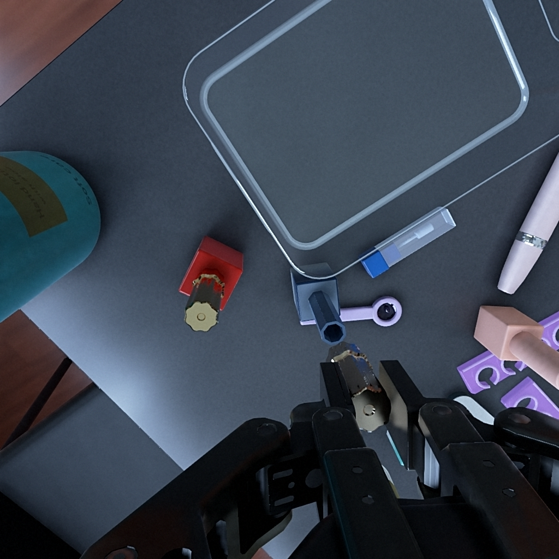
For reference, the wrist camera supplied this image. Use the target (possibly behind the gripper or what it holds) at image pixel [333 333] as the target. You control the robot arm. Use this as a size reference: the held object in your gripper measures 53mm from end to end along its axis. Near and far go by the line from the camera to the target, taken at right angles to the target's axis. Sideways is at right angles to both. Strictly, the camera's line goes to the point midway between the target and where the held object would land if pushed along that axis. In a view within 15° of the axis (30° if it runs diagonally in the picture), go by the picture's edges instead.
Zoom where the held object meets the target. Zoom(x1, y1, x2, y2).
zoom(250, 290, 390, 430)
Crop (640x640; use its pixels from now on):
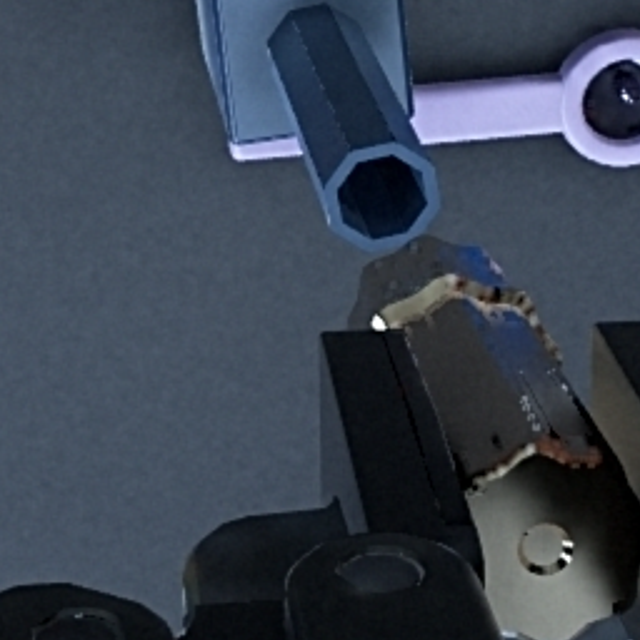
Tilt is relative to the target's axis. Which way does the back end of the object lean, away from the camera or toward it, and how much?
Toward the camera, 9 degrees.
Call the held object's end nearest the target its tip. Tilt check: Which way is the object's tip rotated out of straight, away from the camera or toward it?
The tip is rotated 9° away from the camera.
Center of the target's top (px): (382, 197)
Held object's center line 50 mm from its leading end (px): (536, 531)
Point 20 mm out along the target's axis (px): (417, 276)
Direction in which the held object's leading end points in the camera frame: [-0.01, -0.15, 0.99]
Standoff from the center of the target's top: 2.92 cm
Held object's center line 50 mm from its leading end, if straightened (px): (567, 620)
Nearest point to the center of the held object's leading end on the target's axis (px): (436, 317)
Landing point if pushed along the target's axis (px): (378, 197)
